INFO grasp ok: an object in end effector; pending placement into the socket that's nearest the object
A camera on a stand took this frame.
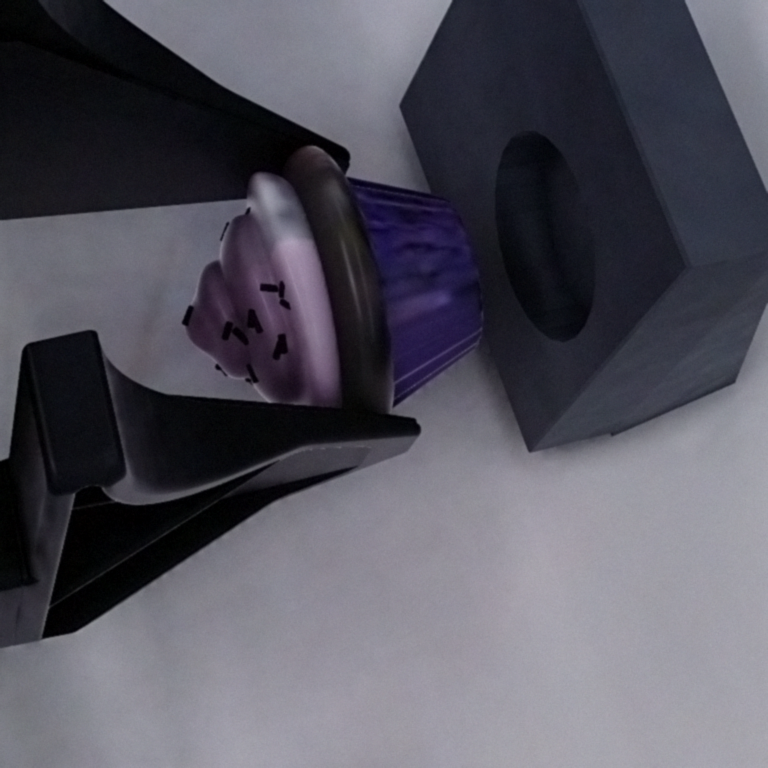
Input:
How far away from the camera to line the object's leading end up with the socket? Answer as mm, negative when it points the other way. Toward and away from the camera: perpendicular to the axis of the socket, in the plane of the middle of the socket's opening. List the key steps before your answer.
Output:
Leading end at [461, 272], socket at [543, 236]
Gap along the axis ≈ 19.6 mm
Pushed straight in, it lands at [554, 252]
Its miss has a component of 7.7 px closer to the camera
Scale that way ≈ 2.27 px/mm
Offset = 7.7 / 2.27 = 3.4 mm
So: +3.4
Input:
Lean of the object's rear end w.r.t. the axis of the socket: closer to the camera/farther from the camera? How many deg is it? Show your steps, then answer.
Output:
If it were straight, the object would be seen about 67° from end-on
It's seen about 77° from end-on
Its rear end leans 77 - 67 = 10° farther from the camera, so its leading end points closer to the camera
So: 10 degrees farther
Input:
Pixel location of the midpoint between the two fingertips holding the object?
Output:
[377, 292]
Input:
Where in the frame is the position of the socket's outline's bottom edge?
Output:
[564, 342]
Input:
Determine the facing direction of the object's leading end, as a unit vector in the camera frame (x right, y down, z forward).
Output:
[0.96, -0.21, 0.18]
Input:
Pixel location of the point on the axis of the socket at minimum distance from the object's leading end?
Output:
[450, 255]
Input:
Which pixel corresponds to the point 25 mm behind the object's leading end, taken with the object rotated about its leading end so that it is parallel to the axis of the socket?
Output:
[338, 297]
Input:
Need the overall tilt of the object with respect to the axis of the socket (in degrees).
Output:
10
